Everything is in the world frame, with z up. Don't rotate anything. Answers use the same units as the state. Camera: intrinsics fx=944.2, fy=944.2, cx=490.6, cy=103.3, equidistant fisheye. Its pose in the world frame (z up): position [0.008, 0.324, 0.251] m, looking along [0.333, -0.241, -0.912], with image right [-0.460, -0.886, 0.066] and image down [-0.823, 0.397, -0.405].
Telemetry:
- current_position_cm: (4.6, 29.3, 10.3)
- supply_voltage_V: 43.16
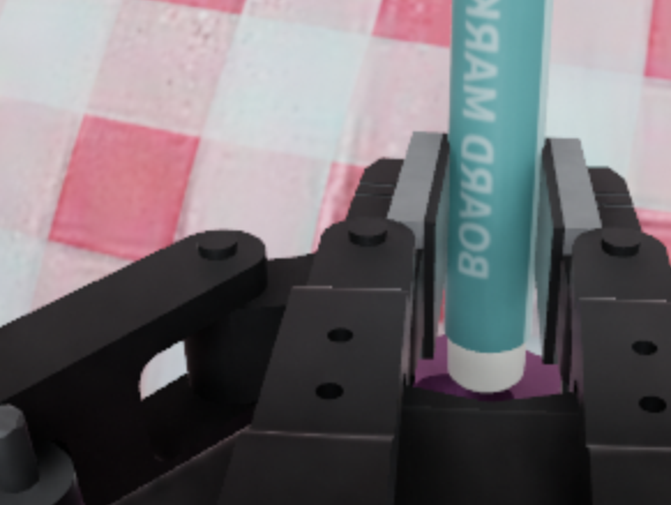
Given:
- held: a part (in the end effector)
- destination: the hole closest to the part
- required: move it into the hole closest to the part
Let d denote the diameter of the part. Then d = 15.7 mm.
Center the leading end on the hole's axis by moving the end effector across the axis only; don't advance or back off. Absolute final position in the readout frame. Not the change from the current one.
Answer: (4.7, 29.7, 10.5)
